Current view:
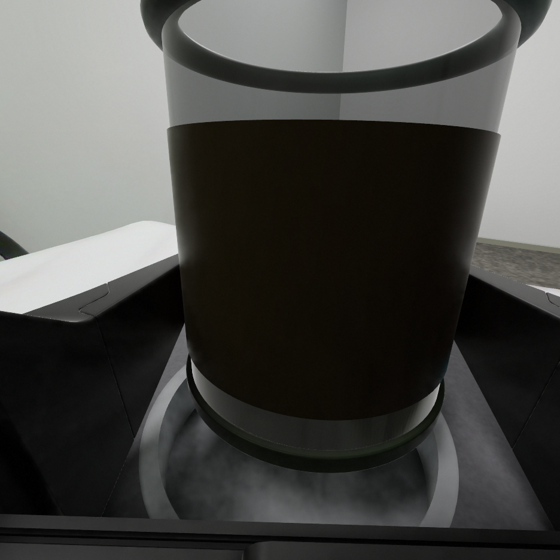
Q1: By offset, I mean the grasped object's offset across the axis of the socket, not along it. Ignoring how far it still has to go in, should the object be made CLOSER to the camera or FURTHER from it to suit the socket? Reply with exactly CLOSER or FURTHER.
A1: CLOSER
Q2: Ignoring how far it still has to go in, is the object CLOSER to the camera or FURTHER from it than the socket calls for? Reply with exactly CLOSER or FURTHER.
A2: FURTHER
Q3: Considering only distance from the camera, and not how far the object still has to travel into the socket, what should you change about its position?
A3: Move it closer to the camera
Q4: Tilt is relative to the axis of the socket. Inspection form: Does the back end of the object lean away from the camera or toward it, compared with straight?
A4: The back end leans 3.8° away from the camera.
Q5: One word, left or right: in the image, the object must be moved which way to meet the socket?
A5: left
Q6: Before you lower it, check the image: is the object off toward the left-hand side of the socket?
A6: No
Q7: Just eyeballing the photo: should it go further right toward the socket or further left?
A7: It should go further left.
